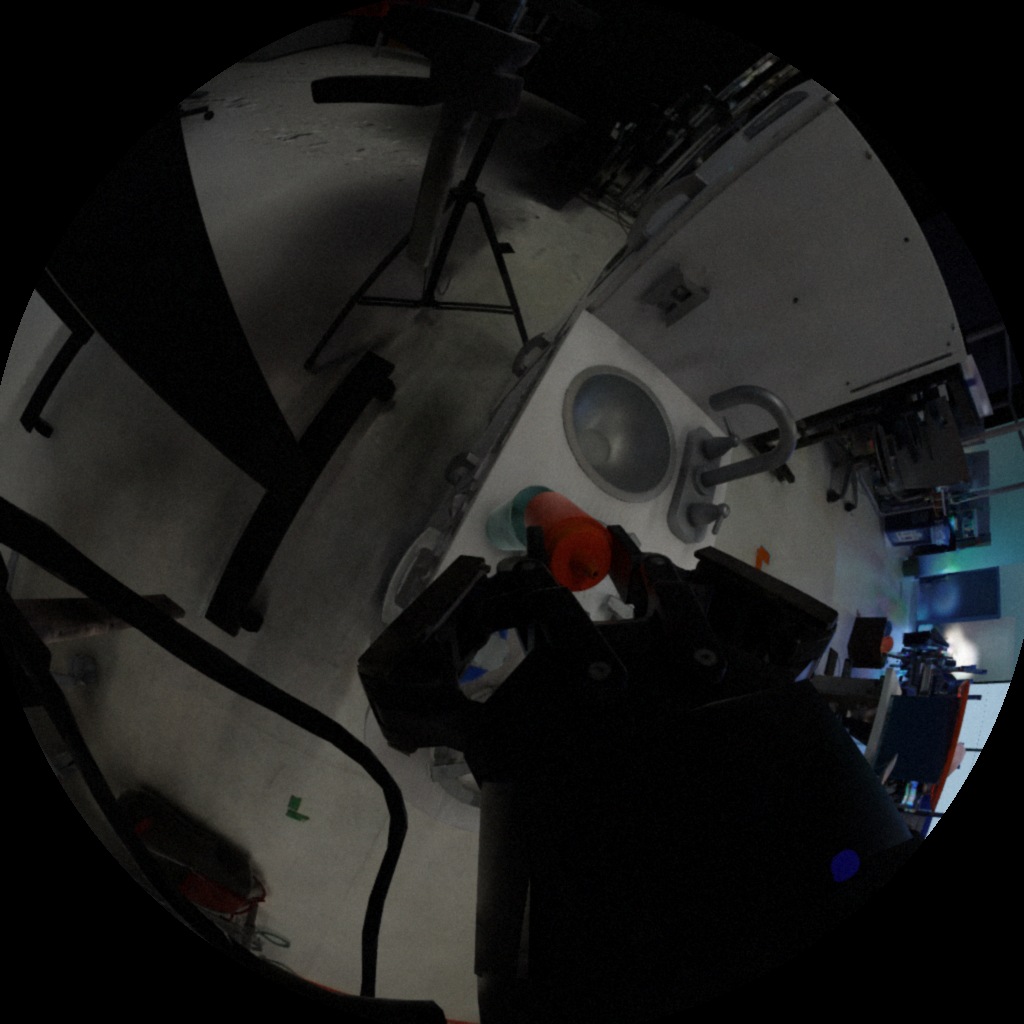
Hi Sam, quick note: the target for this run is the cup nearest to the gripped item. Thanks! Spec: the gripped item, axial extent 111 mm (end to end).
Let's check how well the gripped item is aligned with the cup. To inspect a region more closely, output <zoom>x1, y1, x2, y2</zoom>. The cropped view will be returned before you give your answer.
<zoom>440, 320, 740, 620</zoom>
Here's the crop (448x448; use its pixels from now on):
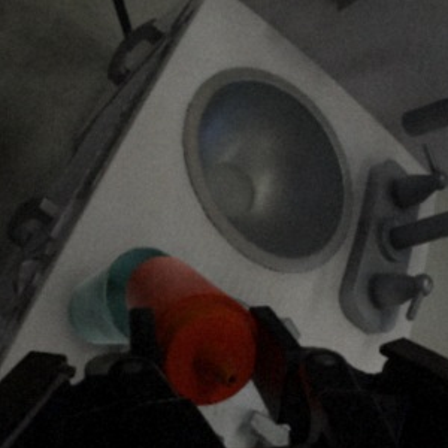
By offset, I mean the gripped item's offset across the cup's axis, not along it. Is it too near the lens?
Yes
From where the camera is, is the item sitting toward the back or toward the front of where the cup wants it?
front
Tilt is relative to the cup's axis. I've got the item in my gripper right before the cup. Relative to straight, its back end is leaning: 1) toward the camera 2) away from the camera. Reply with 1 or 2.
1
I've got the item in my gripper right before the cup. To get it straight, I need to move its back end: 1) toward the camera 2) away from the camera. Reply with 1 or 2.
2
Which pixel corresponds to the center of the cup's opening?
(149, 295)
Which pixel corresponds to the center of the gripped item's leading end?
(162, 293)
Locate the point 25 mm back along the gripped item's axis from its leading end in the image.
(172, 306)
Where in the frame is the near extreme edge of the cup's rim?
(107, 307)
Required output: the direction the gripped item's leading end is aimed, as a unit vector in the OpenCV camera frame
[-0.06, -0.19, 0.98]
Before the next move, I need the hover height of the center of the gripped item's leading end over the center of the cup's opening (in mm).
16.3 mm
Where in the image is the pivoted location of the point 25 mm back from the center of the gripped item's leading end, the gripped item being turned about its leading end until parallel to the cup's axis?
(191, 285)
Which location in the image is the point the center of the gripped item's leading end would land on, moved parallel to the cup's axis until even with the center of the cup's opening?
(146, 298)
